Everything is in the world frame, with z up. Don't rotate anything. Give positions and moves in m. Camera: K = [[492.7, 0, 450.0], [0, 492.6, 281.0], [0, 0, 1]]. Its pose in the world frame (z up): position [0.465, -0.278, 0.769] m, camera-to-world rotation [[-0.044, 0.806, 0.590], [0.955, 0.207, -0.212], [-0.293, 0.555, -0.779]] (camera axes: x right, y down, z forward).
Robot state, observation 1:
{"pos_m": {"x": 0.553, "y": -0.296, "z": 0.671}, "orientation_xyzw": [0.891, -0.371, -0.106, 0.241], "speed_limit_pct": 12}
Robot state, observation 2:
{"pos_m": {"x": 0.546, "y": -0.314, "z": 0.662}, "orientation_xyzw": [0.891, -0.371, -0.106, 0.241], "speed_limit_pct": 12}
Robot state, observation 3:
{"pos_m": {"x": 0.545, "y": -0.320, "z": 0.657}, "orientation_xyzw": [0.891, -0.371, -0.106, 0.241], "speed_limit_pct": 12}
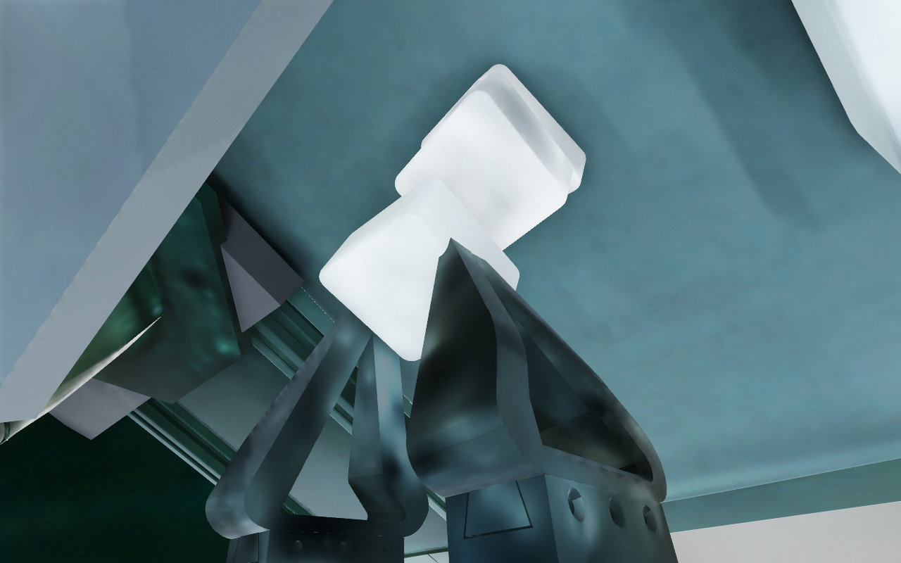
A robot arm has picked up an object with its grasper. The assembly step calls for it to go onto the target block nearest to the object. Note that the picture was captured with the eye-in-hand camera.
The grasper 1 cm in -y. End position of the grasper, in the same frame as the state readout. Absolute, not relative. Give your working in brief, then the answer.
Now at {"x": 0.545, "y": -0.320, "z": 0.657}
Move by {"x": 0.000, "y": -0.010, "z": 0.000}
x: 0.545 + 0.000 = 0.545
y: -0.320 - 0.010 = -0.330
z: 0.657 + 0.000 = 0.657
Answer: {"x": 0.545, "y": -0.330, "z": 0.657}
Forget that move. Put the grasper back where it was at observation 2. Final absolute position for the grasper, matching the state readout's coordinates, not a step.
{"x": 0.546, "y": -0.314, "z": 0.662}
